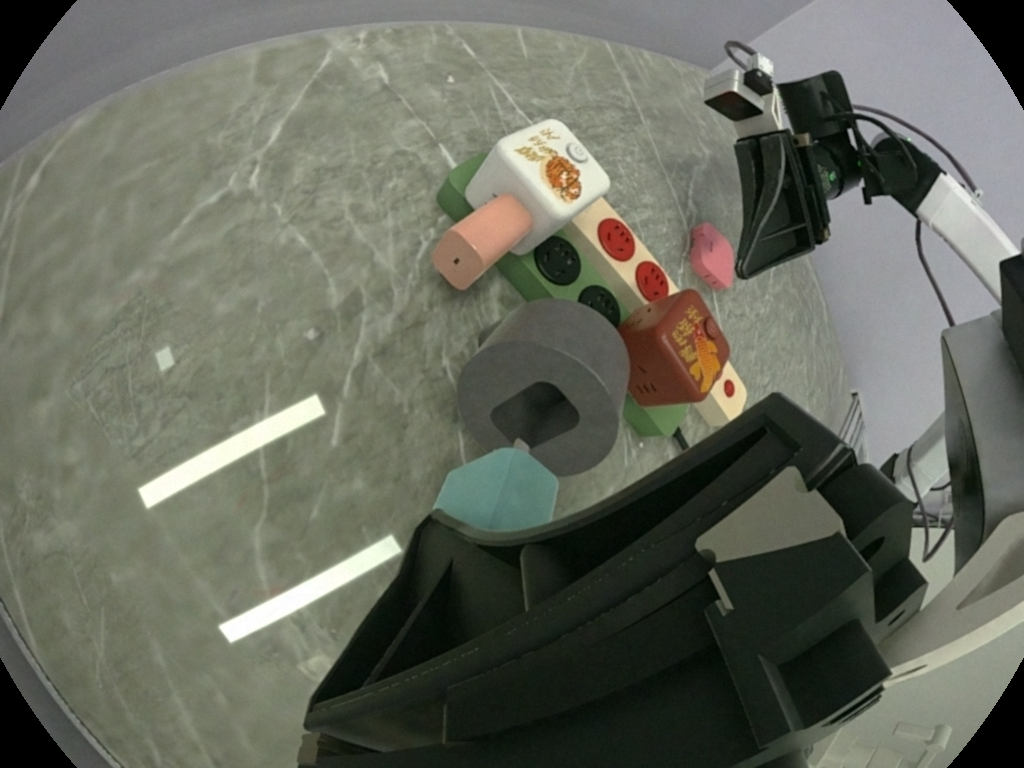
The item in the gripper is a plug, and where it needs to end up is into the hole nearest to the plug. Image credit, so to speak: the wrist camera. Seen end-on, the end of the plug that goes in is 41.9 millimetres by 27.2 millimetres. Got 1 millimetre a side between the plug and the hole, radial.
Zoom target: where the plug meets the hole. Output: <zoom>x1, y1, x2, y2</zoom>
<zoom>390, 240, 740, 590</zoom>
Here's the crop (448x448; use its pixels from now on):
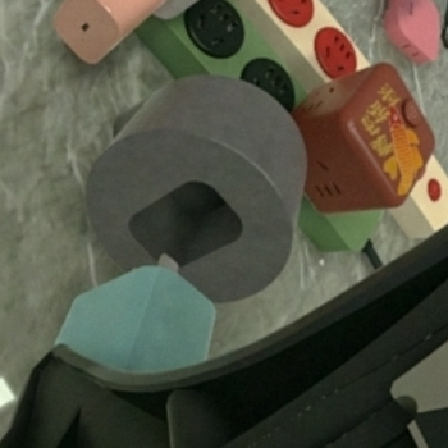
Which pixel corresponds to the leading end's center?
(155, 265)
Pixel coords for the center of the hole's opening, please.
(183, 227)
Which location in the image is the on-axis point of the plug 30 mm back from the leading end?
(128, 349)
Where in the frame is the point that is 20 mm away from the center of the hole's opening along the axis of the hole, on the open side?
(166, 262)
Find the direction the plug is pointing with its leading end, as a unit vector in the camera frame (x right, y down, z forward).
[0.24, -0.64, 0.73]
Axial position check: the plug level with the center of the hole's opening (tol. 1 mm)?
no
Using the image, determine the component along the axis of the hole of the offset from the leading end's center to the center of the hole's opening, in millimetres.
37 mm
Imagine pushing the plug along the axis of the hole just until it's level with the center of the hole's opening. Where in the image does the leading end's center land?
(190, 197)
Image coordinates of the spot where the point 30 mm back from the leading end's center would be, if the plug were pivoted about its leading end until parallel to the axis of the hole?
(117, 339)
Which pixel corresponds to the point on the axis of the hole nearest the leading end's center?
(149, 296)
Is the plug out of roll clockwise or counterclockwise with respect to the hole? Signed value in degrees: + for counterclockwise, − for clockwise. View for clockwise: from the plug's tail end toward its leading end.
-1
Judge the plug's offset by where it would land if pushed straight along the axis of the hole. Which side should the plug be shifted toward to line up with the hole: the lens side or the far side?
the far side
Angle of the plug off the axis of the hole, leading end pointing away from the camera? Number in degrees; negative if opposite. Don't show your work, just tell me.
-5
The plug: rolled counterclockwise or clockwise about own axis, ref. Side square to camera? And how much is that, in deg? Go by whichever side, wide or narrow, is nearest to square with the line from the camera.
clockwise, 33 deg
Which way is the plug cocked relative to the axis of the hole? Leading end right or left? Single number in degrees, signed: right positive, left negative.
-7
